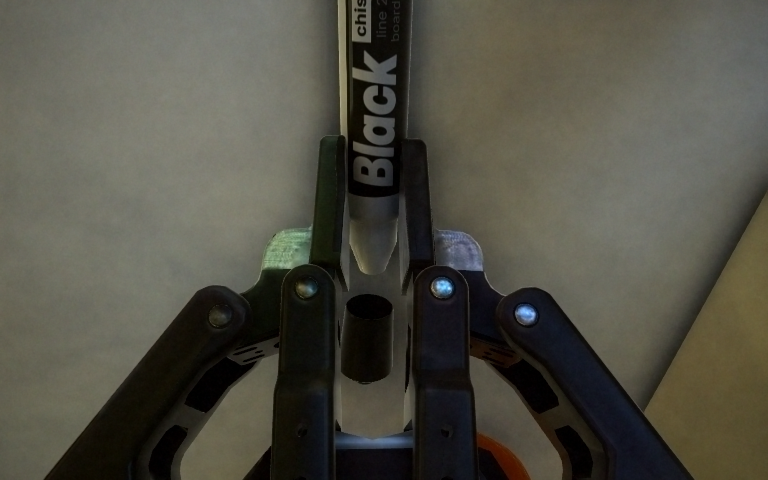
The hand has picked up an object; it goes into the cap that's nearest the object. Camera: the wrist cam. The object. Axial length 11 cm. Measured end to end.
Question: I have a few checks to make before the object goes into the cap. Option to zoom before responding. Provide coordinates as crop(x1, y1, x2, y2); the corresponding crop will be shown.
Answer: crop(220, 110, 490, 380)
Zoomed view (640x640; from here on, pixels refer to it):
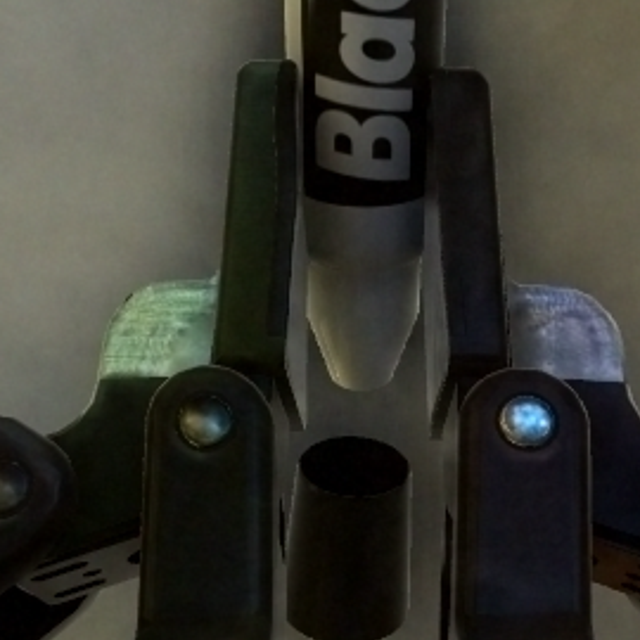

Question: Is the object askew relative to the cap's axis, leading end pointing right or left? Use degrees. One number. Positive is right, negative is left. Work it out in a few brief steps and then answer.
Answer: Leading end at (361, 374)
30 mm back along its center line: (363, 160)
If it were straight, that would be at (377, 155)
The difference has a component of 13.4 px left
At about 8.38 px/mm, that's 13.4 / 8.38 = 1.6 mm
Its tail end leans asin(1.6 / 30) = 3° that way, so its leading end points right
Final answer: 3

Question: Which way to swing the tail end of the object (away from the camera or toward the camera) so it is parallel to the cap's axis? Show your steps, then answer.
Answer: If it were straight, the object would be seen about 61° from end-on
It's seen about 58° from end-on
Its tail end leans 61 - 58 = 3° toward the camera, so its leading end points away from the camera
Final answer: away

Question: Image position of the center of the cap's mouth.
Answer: (354, 465)

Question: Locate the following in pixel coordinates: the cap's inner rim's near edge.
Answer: (352, 496)

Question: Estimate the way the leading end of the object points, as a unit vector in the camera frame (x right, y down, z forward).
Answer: [-0.02, 0.87, 0.49]

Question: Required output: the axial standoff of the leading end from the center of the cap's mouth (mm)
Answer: 14.5
